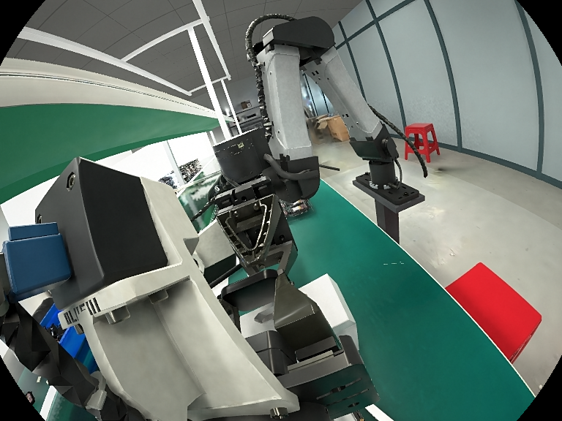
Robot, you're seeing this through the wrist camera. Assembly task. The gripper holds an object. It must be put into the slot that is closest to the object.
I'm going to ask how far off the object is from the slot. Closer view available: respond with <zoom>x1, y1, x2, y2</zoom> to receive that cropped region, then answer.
<zoom>220, 230, 350, 360</zoom>
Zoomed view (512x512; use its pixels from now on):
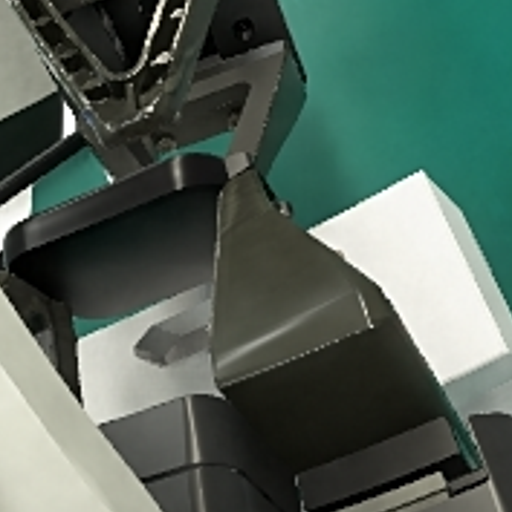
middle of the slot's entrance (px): (235, 311)
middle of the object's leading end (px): (183, 278)
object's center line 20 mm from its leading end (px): (139, 243)
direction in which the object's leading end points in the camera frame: [0.36, 0.65, 0.67]
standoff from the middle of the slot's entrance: 25.4 mm
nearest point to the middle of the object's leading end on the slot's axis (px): (177, 288)
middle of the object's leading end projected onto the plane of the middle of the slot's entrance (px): (241, 301)
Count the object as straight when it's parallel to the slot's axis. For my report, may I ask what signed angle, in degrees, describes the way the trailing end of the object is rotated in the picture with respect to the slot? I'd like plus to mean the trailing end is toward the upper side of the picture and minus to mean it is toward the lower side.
+8.1°
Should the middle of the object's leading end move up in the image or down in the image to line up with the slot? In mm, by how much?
2.6 mm down
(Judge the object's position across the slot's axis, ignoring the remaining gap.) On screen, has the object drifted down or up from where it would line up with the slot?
Up
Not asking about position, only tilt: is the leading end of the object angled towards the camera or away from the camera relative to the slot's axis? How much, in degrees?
3.5° away
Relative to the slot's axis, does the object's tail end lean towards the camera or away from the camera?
towards
